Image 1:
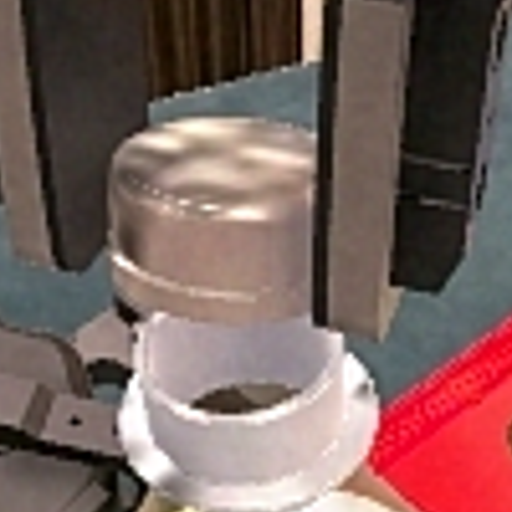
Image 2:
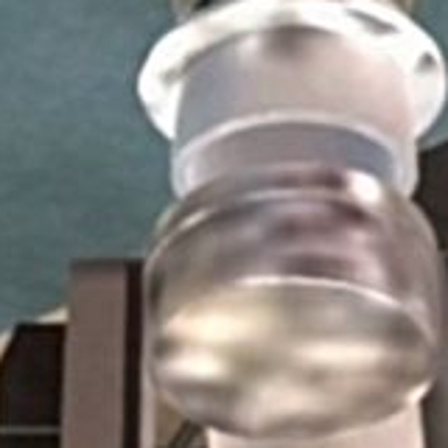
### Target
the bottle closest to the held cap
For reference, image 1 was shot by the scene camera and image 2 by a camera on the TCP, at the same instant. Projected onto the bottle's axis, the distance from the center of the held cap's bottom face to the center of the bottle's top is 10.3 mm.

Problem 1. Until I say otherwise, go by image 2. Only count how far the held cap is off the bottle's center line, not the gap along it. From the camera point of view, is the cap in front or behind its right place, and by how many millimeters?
In front, 2.5 mm
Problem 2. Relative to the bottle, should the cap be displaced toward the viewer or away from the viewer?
Away from the viewer
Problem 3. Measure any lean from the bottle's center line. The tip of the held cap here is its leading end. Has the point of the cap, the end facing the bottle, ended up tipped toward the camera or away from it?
Away from it
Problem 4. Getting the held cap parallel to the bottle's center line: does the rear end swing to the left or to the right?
left
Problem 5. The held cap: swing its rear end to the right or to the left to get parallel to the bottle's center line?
left
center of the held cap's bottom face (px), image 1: (232, 261)
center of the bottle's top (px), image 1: (238, 344)
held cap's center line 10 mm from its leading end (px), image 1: (234, 178)
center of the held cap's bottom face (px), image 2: (290, 262)
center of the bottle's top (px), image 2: (294, 183)
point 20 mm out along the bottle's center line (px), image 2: (297, 366)
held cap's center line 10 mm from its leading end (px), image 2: (294, 347)
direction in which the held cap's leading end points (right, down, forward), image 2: [-0.03, -0.81, 0.59]
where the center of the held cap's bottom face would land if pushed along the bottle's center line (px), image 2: (288, 170)
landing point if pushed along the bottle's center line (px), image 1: (239, 329)
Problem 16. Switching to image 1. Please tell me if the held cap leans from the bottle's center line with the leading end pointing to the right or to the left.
left
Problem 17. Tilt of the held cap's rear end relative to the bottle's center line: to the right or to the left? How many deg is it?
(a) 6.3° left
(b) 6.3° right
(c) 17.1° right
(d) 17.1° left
b
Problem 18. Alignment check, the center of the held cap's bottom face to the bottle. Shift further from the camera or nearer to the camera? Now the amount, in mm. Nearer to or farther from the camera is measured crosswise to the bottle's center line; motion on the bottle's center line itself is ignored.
nearer, 2.5 mm
